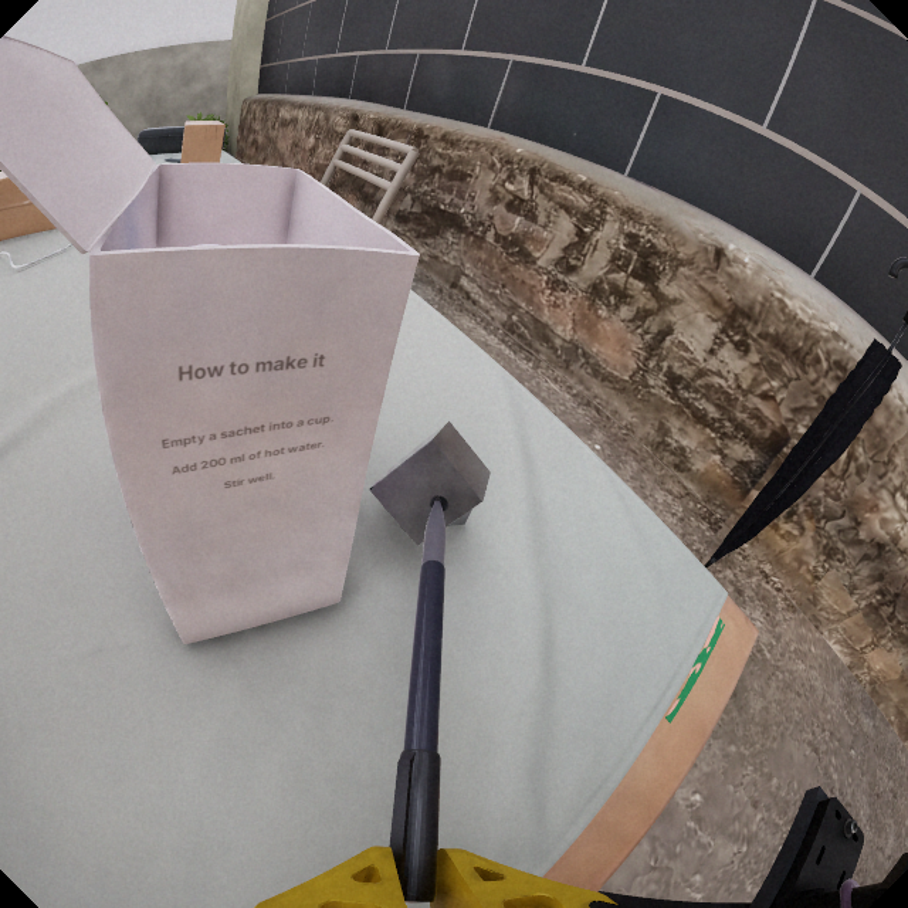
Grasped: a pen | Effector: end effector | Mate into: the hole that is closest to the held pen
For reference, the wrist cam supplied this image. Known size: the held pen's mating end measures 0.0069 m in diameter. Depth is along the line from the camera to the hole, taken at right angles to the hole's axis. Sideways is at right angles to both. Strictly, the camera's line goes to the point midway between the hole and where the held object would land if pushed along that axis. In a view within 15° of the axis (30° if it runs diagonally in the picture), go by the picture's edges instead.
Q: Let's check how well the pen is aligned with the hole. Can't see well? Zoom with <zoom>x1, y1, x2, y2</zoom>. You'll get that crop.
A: <zoom>350, 440, 500, 590</zoom>
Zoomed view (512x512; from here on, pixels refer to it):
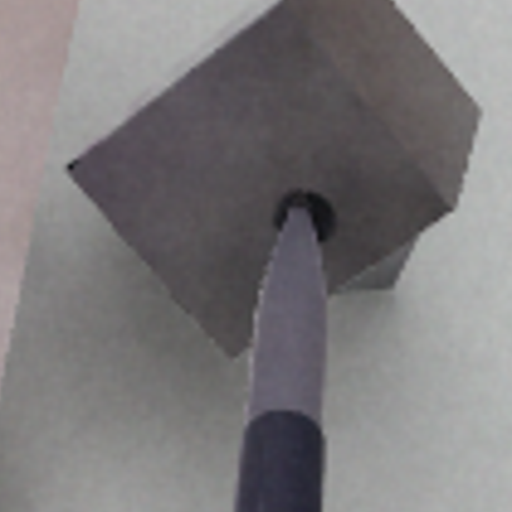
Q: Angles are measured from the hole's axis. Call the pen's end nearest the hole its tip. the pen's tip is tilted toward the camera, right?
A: yes
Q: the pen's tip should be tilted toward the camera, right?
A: no
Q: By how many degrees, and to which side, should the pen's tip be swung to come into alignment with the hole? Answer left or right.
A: 14 degrees, right
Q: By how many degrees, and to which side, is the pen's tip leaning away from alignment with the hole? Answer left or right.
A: 14 degrees, left
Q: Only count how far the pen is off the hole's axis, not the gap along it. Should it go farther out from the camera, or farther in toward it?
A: Farther out from the camera, 5 mm.
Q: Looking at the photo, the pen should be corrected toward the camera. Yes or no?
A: No
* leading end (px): (301, 192)
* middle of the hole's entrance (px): (304, 220)
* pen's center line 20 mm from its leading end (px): (292, 299)
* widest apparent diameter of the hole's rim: 61 px
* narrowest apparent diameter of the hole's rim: 54 px
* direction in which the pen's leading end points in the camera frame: [0.02, -0.53, 0.85]
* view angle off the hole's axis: 25 degrees
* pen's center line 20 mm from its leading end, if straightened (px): (265, 256)
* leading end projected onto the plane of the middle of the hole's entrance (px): (305, 184)
